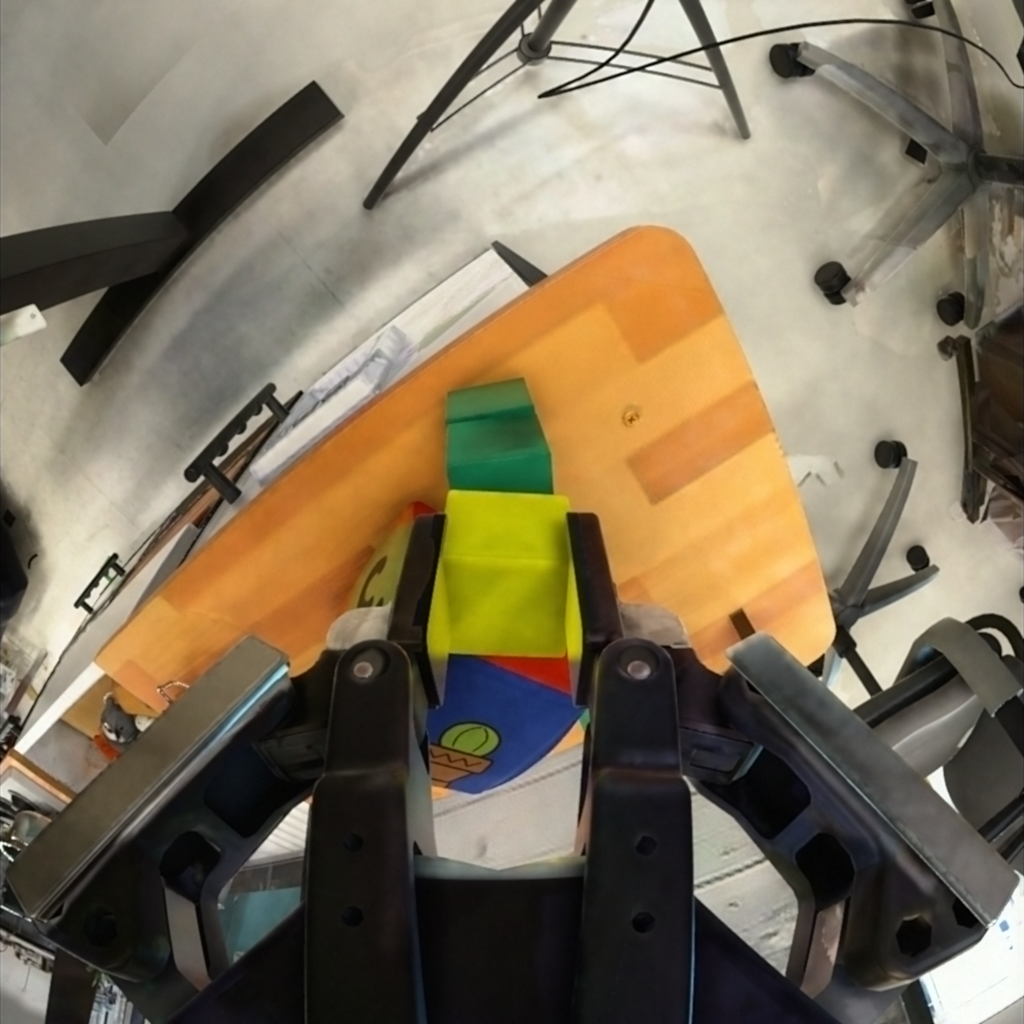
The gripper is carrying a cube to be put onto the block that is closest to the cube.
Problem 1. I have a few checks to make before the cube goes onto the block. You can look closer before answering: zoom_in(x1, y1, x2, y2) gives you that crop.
zoom_in(380, 400, 640, 660)
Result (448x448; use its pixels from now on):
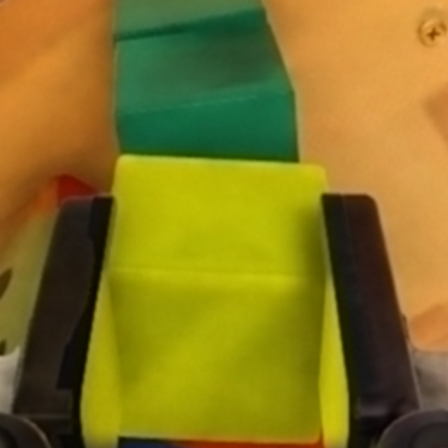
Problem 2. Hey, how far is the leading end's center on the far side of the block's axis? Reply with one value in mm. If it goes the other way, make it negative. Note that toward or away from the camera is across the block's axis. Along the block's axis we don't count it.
-0.5
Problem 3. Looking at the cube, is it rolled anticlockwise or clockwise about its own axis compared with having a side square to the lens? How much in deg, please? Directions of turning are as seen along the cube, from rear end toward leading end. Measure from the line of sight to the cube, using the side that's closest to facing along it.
Clockwise, 2°
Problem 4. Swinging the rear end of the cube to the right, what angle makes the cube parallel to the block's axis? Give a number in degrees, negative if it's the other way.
5
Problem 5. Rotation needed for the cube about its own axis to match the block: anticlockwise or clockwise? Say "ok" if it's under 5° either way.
Anticlockwise
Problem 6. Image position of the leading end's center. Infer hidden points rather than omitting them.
(217, 241)
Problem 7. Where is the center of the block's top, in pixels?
(213, 179)
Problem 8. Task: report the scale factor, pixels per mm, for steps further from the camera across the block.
5.1
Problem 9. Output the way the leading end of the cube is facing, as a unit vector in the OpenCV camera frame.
[0.00, -0.55, 0.84]
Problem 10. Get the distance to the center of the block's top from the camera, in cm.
15.0 cm
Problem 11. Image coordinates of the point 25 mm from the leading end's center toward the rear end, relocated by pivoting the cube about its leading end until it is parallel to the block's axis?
(233, 355)
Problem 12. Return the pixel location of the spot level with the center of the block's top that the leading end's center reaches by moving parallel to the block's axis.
(208, 177)
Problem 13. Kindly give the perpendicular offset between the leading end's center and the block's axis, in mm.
0.9 mm
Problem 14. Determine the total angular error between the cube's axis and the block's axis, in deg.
5°
